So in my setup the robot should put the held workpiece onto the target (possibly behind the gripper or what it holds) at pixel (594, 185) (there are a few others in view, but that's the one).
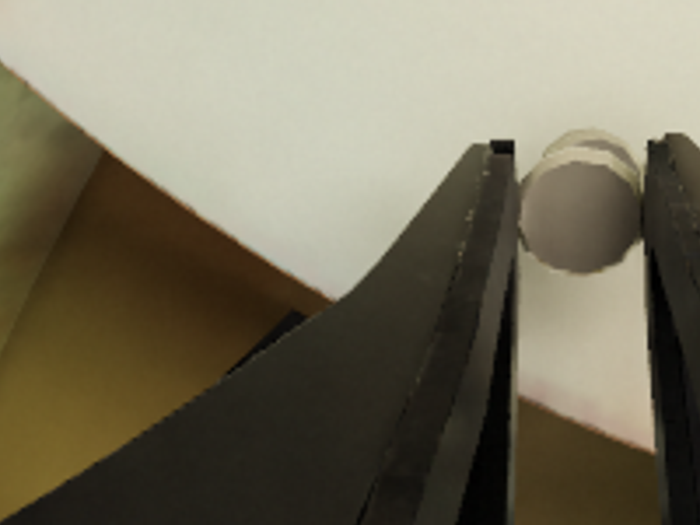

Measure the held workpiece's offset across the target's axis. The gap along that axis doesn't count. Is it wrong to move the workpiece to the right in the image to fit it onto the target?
No

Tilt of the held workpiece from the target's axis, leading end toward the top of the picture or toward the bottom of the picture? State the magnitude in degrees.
Unclear from this view: probably between 24 degrees up and 5 degrees down. I'd look again from closer, or from another side.
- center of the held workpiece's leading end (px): [579, 208]

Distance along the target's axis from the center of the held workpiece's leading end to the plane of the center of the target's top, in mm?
Can't tell exactly from nearly end-on: probably 19 to 33 mm. A look from the side would help.
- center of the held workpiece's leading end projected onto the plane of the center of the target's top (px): [568, 187]
